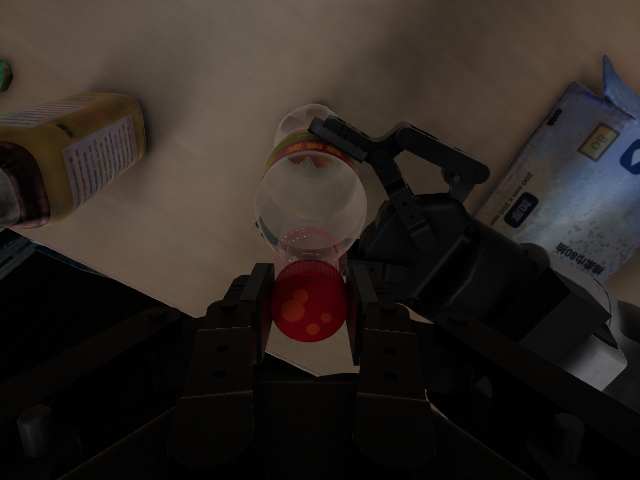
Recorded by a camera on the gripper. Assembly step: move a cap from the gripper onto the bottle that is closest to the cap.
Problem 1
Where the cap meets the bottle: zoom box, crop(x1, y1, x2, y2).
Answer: crop(260, 220, 400, 360)
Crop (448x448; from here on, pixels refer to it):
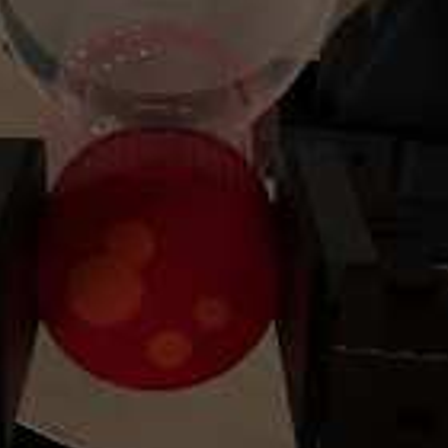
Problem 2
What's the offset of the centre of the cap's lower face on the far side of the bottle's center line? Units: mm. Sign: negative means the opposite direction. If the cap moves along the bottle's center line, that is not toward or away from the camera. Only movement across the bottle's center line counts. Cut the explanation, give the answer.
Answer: 2.3
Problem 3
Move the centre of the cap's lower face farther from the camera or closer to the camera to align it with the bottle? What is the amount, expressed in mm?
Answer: 2.3 mm closer
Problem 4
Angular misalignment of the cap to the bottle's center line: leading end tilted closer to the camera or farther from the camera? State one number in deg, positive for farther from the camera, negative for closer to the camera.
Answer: 12.0
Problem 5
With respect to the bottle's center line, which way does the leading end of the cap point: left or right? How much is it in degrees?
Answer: 0.3° right
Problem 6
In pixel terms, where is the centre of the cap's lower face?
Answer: [159, 231]
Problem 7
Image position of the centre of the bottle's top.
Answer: [159, 187]
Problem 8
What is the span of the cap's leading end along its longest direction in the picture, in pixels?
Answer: 233
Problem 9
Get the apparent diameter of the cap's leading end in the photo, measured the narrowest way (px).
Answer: 214
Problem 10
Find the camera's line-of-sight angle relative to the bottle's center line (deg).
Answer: 33.5
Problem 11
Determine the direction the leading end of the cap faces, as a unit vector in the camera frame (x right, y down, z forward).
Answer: [-0.02, -0.28, 0.96]
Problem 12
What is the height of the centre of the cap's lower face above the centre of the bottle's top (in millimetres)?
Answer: 6.6
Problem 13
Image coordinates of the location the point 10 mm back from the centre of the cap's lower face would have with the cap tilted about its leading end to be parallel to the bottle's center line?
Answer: [159, 280]
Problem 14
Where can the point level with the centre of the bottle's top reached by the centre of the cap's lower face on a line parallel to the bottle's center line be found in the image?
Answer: [158, 201]
